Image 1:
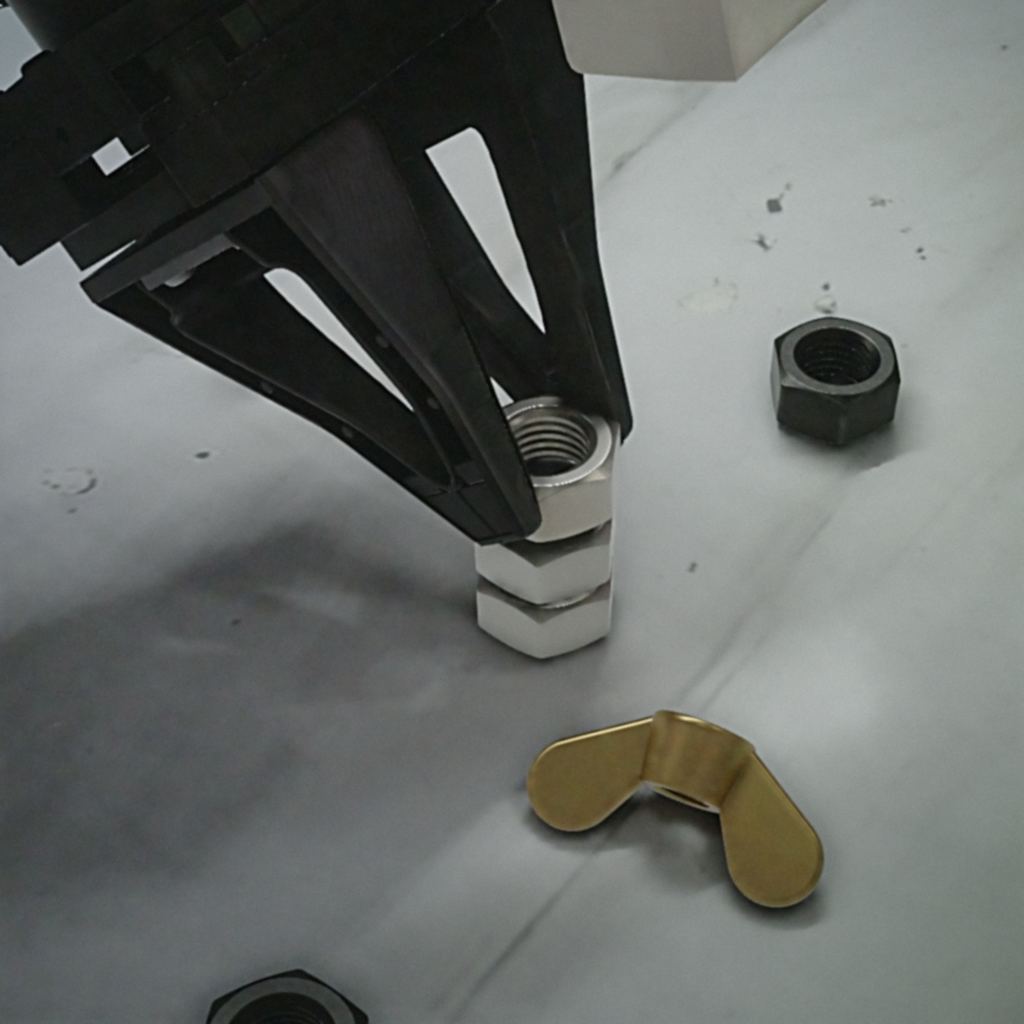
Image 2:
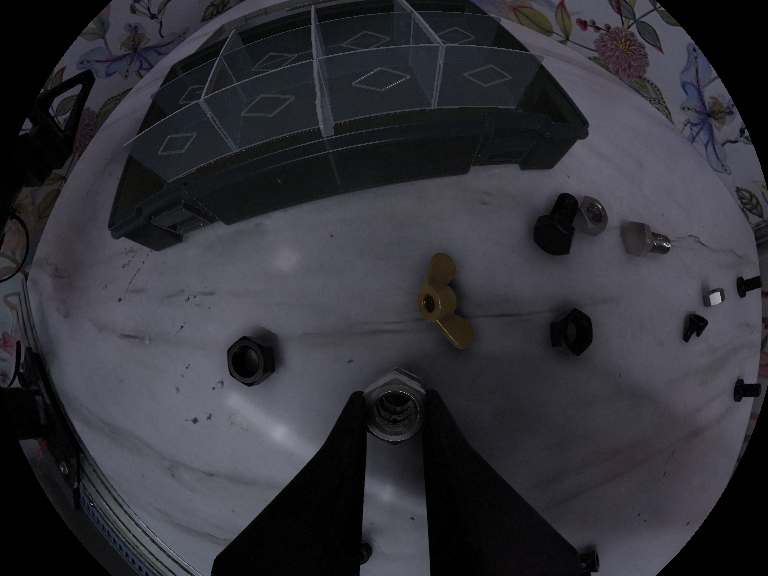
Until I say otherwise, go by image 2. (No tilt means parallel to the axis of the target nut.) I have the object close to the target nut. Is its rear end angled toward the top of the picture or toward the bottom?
Bottom

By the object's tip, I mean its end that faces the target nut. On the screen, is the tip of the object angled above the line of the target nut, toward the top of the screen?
Yes

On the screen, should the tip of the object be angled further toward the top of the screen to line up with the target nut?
No
